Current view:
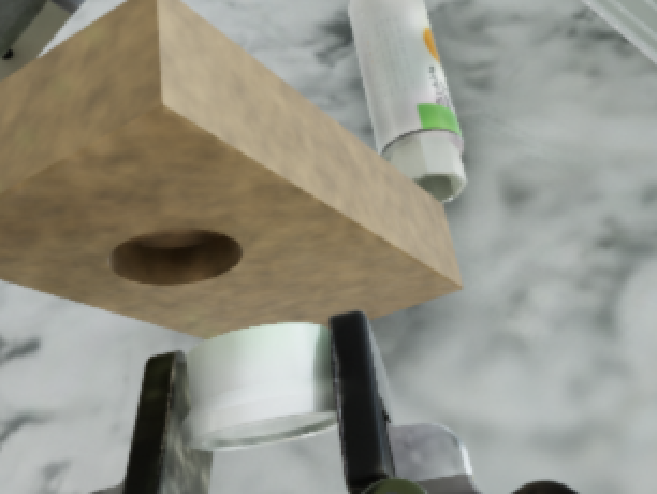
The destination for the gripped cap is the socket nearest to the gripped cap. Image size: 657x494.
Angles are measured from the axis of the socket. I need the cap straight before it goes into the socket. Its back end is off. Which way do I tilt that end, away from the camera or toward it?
Toward the camera.
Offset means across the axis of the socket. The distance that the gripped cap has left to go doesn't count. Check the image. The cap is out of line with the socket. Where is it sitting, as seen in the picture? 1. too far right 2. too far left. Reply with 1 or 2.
1
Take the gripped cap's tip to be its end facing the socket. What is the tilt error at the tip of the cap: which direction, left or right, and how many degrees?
Left, 2.7°
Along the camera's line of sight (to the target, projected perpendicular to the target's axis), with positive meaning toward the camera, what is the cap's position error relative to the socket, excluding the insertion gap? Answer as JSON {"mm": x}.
{"mm": 16.4}
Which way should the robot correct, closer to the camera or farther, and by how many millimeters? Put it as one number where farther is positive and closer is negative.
+16.4 mm
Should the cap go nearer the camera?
No
